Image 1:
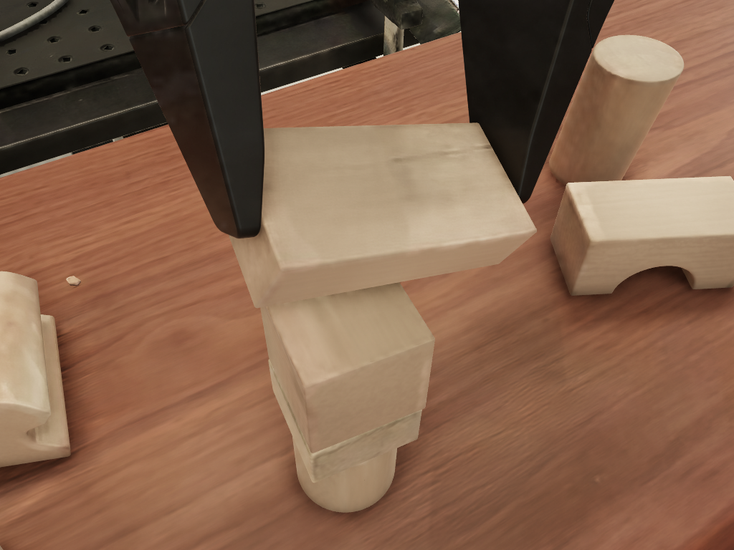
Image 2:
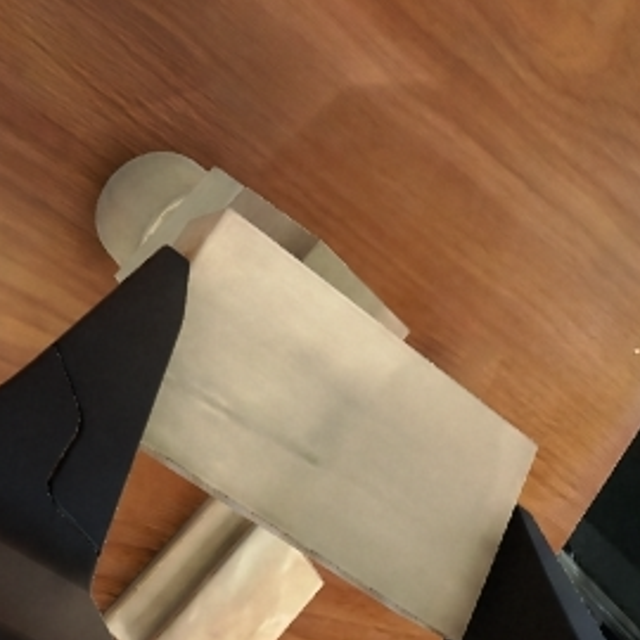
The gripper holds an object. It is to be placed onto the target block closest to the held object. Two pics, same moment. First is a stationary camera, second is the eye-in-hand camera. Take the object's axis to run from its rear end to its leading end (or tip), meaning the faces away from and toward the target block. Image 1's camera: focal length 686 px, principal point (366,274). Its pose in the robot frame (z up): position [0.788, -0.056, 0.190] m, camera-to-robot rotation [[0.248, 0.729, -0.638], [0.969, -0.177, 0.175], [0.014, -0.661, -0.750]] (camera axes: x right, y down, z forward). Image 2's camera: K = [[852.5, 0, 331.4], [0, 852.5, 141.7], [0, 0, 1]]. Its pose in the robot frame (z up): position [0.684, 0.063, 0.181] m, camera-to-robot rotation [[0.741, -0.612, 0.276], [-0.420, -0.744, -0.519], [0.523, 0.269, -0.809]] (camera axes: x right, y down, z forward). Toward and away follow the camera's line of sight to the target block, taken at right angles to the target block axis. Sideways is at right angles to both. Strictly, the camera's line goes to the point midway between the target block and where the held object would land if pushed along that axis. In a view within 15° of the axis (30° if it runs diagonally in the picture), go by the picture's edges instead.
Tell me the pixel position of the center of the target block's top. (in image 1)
(343,309)
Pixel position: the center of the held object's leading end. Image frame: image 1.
(364,223)
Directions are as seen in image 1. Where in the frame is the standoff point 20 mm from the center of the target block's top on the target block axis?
(342,245)
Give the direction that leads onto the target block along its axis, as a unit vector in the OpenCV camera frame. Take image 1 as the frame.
[-0.01, 0.66, 0.75]
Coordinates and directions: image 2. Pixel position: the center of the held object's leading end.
(297,421)
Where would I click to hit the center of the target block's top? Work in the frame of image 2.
(311,356)
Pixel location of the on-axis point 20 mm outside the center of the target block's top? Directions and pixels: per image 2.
(379,419)
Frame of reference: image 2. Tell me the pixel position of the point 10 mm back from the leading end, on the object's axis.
(331,428)
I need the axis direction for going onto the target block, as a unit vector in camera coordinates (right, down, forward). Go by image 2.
[-0.52, -0.27, 0.81]
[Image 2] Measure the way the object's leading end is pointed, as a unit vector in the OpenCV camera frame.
[-0.49, 0.18, 0.85]
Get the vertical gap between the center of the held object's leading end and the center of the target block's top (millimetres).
15 mm
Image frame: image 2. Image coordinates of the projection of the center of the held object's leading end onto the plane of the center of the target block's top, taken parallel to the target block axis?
(250,369)
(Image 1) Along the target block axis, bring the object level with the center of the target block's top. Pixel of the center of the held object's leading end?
(363,273)
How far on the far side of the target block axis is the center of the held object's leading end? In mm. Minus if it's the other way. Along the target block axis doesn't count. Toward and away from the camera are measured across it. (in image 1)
11
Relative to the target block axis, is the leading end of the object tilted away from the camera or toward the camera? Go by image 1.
away
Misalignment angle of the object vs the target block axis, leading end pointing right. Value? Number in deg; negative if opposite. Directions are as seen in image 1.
-24
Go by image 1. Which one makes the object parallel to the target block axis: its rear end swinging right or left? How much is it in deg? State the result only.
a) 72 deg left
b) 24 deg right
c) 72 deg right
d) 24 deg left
d
